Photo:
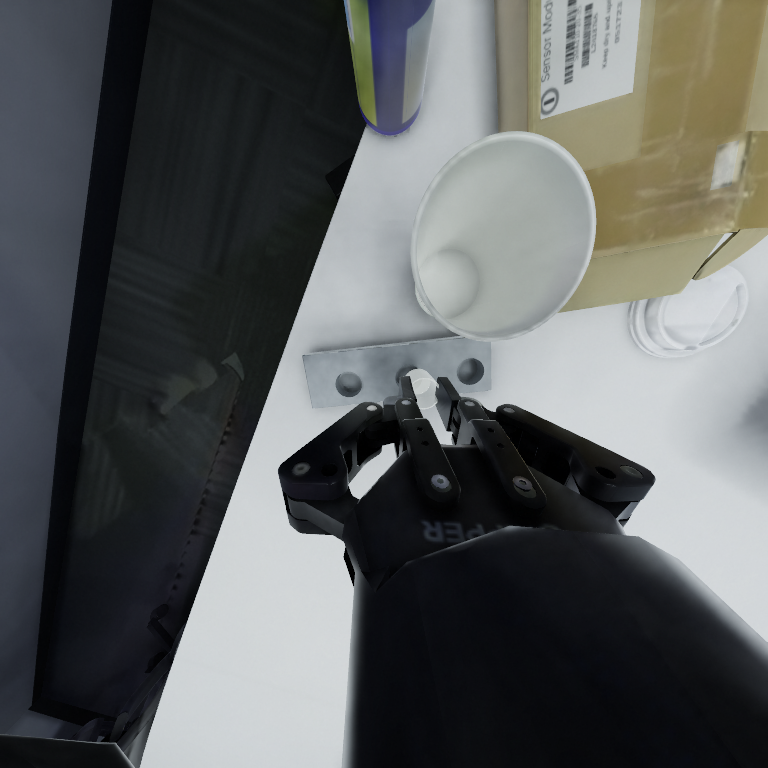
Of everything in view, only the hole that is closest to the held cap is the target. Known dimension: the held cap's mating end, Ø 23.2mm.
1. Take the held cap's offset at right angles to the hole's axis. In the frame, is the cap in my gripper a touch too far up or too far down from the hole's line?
up
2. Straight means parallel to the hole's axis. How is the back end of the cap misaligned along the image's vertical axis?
Tilted down
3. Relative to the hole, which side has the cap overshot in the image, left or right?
Right
